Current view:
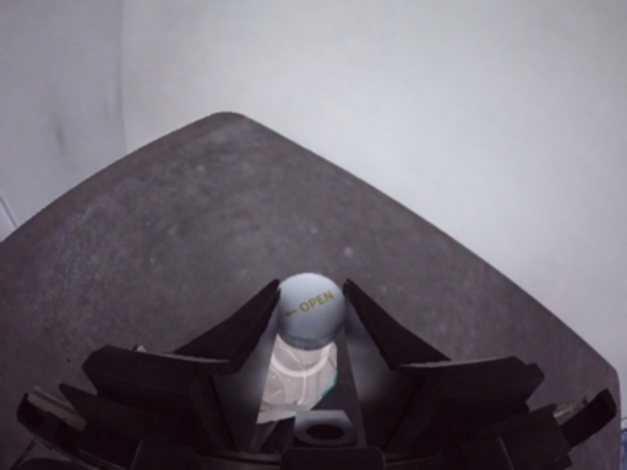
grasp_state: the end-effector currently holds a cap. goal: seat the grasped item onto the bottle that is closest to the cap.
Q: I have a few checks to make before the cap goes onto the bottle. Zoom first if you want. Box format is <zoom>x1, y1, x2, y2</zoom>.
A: <zoom>240, 240, 370, 370</zoom>
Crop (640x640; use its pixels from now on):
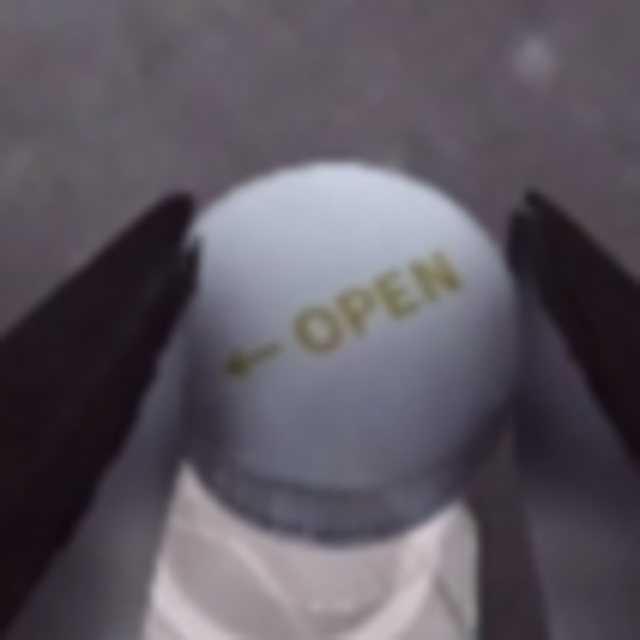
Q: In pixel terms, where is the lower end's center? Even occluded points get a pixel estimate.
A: [333, 389]
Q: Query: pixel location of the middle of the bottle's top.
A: [323, 476]
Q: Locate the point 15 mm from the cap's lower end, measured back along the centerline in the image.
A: [339, 316]
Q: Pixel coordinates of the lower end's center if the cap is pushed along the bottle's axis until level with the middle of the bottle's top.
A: [323, 404]
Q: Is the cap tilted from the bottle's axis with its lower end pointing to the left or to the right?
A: right
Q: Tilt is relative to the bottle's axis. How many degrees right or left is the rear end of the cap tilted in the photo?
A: 13° left.
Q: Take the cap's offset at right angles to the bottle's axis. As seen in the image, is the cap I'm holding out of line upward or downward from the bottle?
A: upward
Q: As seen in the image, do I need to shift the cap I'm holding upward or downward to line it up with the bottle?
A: downward
